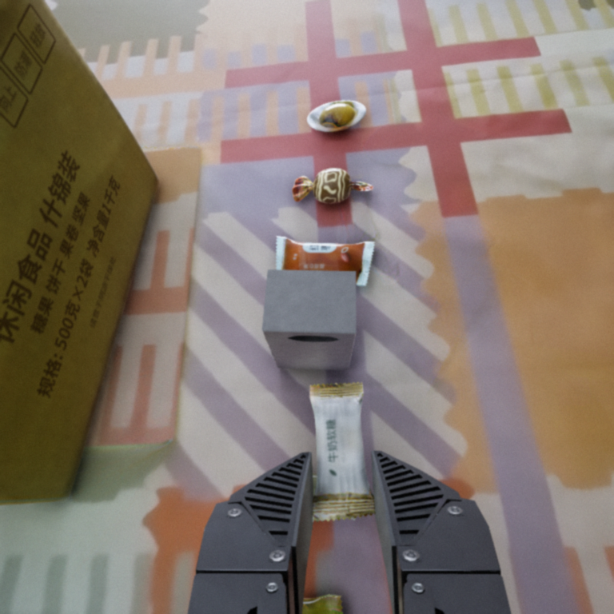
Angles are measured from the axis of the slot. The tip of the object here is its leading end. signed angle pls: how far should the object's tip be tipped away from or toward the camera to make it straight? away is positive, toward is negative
-4.3°
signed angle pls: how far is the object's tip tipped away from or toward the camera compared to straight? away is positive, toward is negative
+4.3°
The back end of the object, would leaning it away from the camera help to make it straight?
Yes
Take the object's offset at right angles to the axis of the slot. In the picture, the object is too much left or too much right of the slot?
Too much right
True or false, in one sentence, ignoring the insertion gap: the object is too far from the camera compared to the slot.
True, it is too far from the camera.
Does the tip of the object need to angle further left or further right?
Further right
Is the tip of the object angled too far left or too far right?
Too far left
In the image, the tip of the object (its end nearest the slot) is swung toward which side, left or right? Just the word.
left
